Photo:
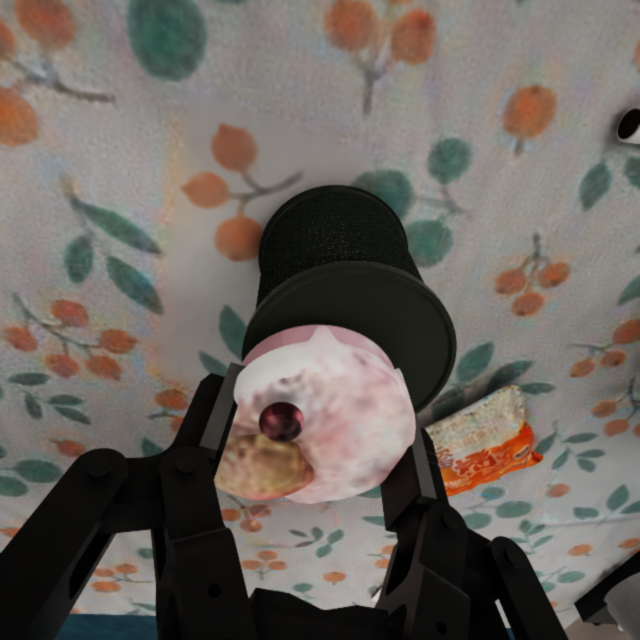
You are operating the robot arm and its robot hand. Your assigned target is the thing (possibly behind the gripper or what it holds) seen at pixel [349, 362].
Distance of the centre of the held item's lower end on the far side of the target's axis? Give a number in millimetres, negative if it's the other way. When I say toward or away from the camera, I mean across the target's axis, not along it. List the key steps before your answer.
Leading end at (316, 388), target at (349, 362)
Gap along the axis ≈ 6.7 mm
Pushed straight on, it lands at (315, 376)
Its miss has a component of 10.9 px farther from the camera
Scale that way ≈ 1.92 px/mm
Offset = 10.9 / 1.92 = 5.7 mm
Final answer: 5.7

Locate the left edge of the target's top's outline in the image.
(249, 372)

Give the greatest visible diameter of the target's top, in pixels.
204 px

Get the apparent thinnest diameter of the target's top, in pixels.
158 px

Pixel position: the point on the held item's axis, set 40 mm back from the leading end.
(319, 477)

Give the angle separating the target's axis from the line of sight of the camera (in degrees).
40°

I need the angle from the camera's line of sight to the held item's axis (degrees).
43°

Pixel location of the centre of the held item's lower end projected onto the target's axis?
(351, 373)

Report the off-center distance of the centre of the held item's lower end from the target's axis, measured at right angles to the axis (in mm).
15.0 mm
